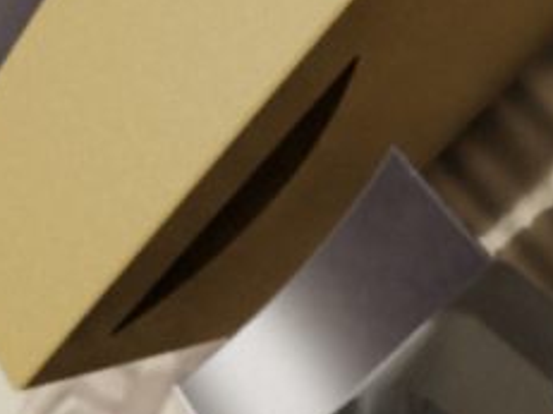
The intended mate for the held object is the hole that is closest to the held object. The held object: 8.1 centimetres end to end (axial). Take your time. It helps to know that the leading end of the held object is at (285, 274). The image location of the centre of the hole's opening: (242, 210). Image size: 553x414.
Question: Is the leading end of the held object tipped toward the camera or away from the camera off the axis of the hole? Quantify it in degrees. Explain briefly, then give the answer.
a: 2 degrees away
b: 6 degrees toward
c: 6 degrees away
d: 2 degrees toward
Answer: If it were straight, the held object would be seen about 73° from end-on
It's seen about 71° from end-on
Its rear end leans 73 - 71 = 2° toward the camera, so its leading end points away from the camera
=> a

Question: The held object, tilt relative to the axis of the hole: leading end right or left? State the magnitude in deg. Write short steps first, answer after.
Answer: Leading end at (285, 274)
10 mm back along its center line: (329, 333)
If it were straight, that would be at (328, 334)
The difference has a component of 1.1 px right
At about 7.71 px/mm, that's 1.1 / 7.71 = 0.1 mm
Its rear end leans asin(0.1 / 10) = 1° that way, so its leading end points left
=> Left, 1 degree

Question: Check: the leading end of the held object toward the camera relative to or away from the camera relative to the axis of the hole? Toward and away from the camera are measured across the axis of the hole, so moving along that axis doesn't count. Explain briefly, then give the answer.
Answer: Leading end at (285, 274), hole at (242, 210)
Gap along the axis ≈ 8.5 mm
Pushed straight in, it lands at (250, 226)
Its miss has a component of 17.3 px away from the camera
Scale that way ≈ 2.73 px/mm
Offset = 17.3 / 2.73 = 6.3 mm
=> Away
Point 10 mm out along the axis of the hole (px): (286, 270)
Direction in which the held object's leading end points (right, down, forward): [-0.58, -0.75, 0.32]
